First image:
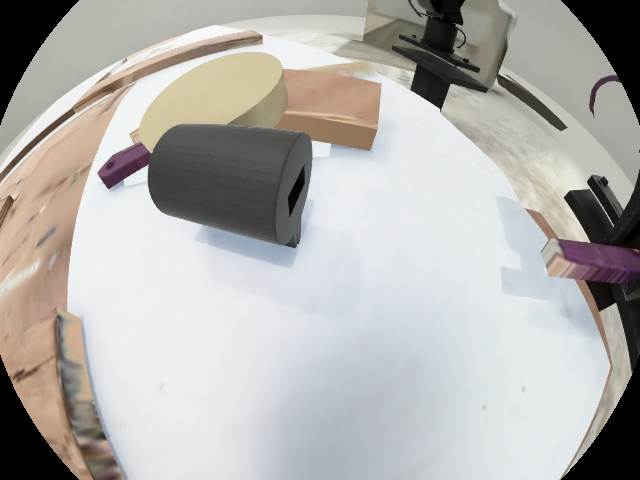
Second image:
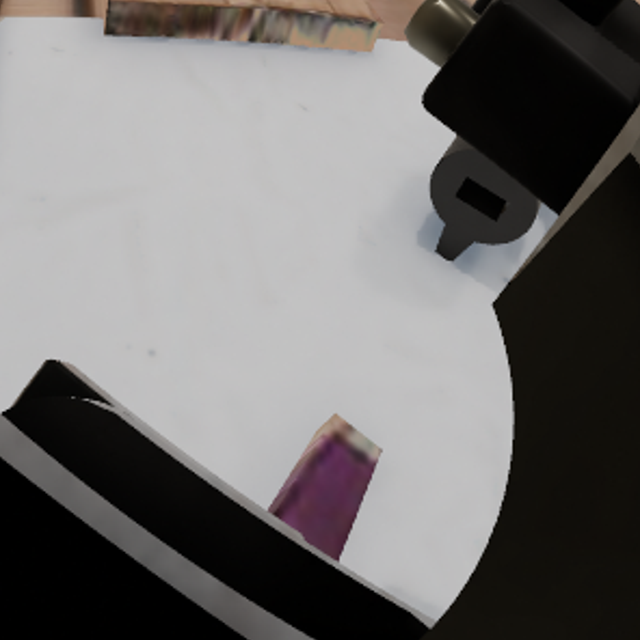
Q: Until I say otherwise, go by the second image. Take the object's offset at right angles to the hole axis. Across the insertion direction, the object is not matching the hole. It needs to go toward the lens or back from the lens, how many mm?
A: Back from the lens, 3.1 mm.
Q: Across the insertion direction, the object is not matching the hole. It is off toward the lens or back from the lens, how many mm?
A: Toward the lens, 3.1 mm.
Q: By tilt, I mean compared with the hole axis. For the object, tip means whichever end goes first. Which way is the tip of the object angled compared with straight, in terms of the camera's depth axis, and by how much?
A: Away from the camera, 12°
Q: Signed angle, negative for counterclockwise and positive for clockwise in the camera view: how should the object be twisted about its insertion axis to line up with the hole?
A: -8°
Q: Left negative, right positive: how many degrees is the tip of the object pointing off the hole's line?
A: -2°
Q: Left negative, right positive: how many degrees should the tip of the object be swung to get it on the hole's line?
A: 2°
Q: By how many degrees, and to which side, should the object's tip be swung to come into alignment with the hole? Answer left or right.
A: 2 degrees, right
